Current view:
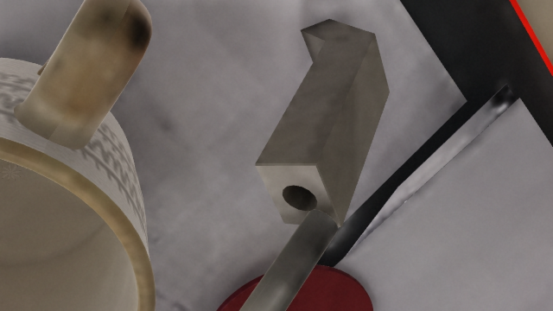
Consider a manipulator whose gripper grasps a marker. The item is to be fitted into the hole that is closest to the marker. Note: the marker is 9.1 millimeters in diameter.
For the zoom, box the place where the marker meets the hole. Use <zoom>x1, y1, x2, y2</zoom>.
<zoom>220, 141, 390, 311</zoom>
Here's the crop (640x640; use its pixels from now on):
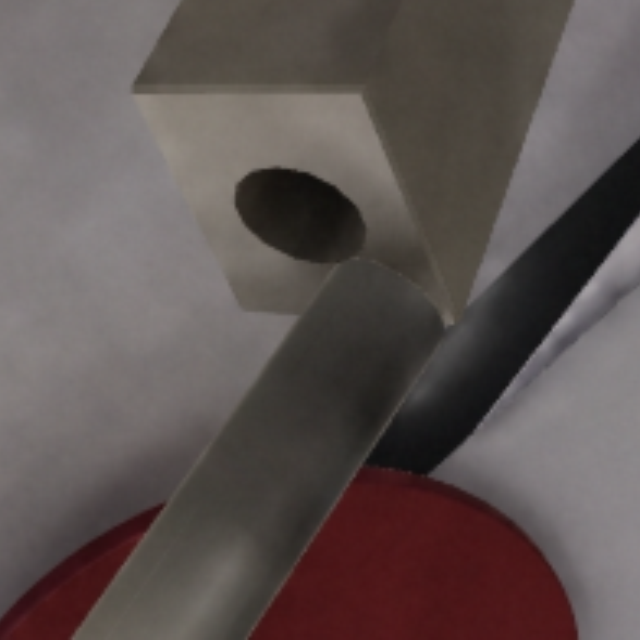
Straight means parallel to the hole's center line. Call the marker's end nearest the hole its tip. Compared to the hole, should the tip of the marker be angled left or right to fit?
Left.
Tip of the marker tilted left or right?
Right
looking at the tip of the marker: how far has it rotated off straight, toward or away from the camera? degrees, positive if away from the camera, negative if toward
-12.8°
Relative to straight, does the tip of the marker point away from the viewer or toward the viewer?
toward
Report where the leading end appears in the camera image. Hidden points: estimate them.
(394, 295)
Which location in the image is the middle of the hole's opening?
(299, 216)
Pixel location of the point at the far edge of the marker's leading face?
(385, 318)
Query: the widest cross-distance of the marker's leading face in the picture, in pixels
129 px
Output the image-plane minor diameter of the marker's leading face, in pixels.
50 px
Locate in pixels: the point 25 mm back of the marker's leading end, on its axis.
(191, 593)
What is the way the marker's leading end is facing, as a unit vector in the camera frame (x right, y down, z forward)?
[0.56, -0.71, 0.43]
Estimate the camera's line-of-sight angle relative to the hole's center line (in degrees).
53.1°
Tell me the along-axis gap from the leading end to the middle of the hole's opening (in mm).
2.5 mm
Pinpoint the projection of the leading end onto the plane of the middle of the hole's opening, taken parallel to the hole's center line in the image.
(404, 267)
